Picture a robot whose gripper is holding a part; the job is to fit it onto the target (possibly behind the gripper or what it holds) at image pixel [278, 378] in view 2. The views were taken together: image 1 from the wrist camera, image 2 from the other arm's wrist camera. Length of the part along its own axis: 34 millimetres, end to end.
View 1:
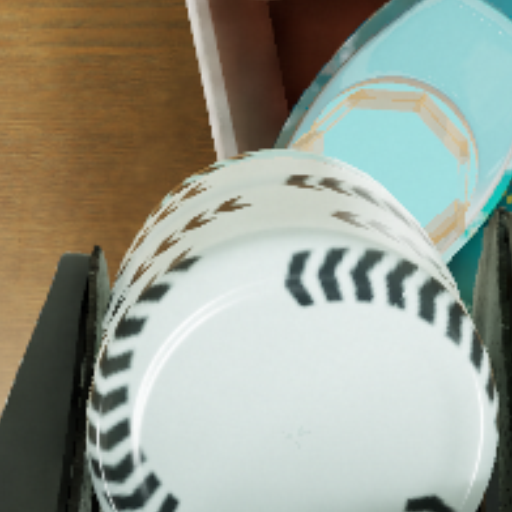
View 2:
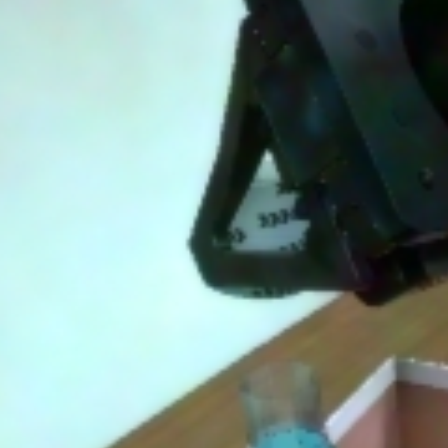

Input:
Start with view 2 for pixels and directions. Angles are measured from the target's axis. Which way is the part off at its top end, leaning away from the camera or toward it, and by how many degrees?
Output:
Away from the camera, 5°

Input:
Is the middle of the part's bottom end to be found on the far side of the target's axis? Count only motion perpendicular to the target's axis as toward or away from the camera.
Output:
No
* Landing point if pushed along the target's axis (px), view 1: [325, 233]
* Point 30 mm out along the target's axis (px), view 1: [356, 227]
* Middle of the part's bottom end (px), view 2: [258, 282]
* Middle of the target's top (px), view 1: [377, 189]
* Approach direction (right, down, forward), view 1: [0.11, -0.07, 0.99]
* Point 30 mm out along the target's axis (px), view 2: [265, 295]
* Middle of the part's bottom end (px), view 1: [279, 301]
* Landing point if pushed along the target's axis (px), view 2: [276, 394]
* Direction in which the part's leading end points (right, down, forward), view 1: [-0.10, -0.12, 0.99]
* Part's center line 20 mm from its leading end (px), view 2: [261, 216]

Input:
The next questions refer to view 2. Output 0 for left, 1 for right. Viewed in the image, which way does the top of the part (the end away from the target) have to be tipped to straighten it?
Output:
0

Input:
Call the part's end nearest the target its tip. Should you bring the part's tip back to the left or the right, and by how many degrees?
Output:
The right, 11°

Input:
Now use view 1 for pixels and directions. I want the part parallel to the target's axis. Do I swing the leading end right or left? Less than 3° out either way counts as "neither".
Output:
Right

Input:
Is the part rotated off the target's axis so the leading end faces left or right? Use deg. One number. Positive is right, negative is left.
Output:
-12
